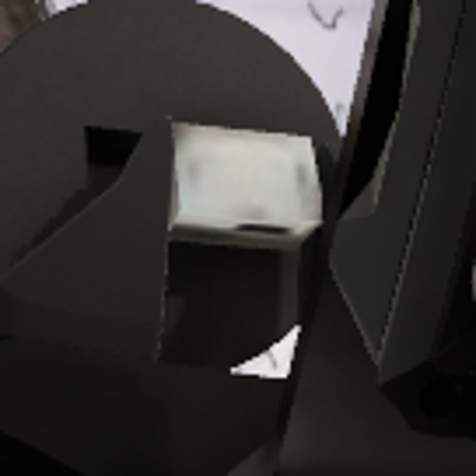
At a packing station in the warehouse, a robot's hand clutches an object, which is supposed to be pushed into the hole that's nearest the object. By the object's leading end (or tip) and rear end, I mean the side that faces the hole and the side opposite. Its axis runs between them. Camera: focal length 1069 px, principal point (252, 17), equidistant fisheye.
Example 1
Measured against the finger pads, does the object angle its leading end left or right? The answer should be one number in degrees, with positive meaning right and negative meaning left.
0
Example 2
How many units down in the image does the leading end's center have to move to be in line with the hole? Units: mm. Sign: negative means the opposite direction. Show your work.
Leading end at (228, 205), hole at (156, 177)
Gap along the axis ≈ 7.3 mm
Pushed straight in, it lands at (220, 214)
Its miss has a component of 33.1 px down in the image
Scale that way ≈ 5.11 px/mm
Offset = 33.1 / 5.11 = 6.5 mm
So: -6.5
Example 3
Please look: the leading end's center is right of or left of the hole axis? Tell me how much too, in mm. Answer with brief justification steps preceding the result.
Leading end at (228, 205), hole at (156, 177)
Gap along the axis ≈ 7.3 mm
Pushed straight in, it lands at (220, 214)
Its miss has a component of 64.7 px right
Scale that way ≈ 5.24 px/mm
Offset = 64.7 / 5.24 = 12.3 mm
So: right, 12.3 mm
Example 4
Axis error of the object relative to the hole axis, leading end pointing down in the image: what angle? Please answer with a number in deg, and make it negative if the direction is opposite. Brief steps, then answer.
Leading end at (228, 205)
10 mm back along its center line: (240, 187)
If it were straight, that would be at (240, 191)
The difference has a component of 4.3 px up in the image
At about 5.53 px/mm, that's 4.3 / 5.53 = 0.8 mm
Its rear end leans asin(0.8 / 10) = 5° that way, so its leading end points down in the image
So: 5
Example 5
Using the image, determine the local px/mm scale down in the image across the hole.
5.1
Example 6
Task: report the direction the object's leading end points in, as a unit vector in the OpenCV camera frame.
[-0.22, 0.48, 0.85]
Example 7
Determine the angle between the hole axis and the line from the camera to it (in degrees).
18°
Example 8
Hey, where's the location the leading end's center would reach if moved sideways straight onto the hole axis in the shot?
(162, 166)
